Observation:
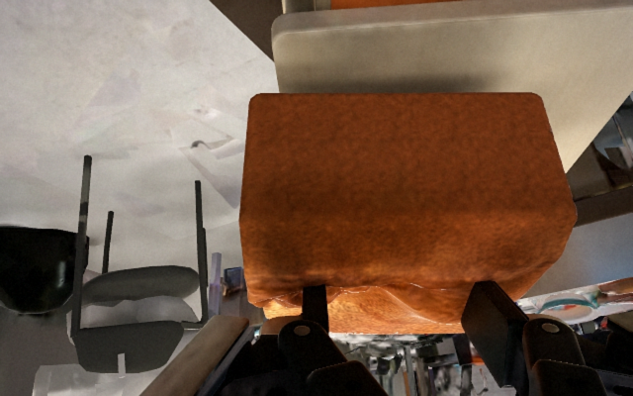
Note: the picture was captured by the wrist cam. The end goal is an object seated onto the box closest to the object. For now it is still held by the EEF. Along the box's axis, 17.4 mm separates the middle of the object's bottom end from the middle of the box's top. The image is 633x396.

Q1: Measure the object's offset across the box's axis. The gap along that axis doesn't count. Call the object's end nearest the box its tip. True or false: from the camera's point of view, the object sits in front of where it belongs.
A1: True
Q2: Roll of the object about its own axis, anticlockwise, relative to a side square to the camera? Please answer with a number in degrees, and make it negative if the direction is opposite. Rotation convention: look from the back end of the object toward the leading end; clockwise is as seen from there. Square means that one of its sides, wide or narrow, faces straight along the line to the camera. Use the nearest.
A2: -10
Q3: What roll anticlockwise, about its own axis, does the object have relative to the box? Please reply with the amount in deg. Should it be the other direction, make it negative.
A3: -3
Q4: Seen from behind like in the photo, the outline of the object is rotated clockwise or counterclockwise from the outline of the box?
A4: clockwise
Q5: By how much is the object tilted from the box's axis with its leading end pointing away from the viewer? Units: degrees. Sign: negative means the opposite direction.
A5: +1
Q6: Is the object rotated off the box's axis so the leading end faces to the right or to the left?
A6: Right
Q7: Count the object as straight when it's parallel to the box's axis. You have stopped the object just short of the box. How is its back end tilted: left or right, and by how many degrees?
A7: Left, 2°
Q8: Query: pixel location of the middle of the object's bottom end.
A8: (375, 173)
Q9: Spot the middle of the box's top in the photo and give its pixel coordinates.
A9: (443, 147)
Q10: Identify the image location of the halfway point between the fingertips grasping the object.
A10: (392, 291)
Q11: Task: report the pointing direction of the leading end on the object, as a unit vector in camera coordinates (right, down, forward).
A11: [-0.01, -0.87, 0.49]
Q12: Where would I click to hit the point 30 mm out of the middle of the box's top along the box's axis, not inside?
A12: (455, 202)
